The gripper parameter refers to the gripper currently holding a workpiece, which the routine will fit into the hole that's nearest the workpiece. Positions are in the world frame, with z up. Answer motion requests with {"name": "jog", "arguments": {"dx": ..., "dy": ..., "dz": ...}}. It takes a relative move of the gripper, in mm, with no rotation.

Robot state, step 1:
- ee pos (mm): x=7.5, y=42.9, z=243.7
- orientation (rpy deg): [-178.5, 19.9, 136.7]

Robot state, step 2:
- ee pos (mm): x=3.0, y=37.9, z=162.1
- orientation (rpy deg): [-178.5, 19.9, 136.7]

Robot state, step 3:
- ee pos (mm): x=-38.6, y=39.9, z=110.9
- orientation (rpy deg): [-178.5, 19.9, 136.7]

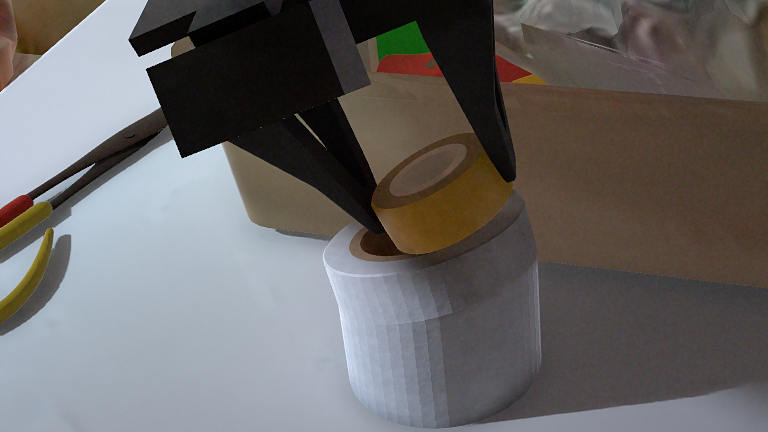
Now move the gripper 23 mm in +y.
{"name": "jog", "arguments": {"dx": 0.0, "dy": 23.0, "dz": 0.0}}
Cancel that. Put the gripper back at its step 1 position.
{"name": "jog", "arguments": {"dx": 46.1, "dy": 3.0, "dz": 132.8}}
